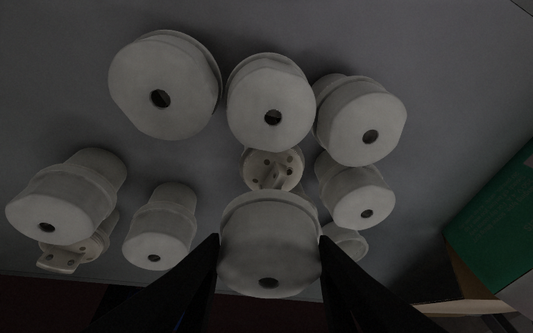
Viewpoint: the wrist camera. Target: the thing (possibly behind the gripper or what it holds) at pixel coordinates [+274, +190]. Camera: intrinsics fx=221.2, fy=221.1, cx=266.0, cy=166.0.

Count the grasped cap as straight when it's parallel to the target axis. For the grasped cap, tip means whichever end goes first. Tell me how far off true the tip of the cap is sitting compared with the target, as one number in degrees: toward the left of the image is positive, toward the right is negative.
-7.0°

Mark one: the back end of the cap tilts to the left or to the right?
left

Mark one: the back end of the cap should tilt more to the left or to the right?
right

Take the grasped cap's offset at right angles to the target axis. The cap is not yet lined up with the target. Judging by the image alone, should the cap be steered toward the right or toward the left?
Toward the right

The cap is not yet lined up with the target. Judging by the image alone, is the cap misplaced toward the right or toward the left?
Toward the left

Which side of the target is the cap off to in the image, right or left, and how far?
Left, 6.0 mm
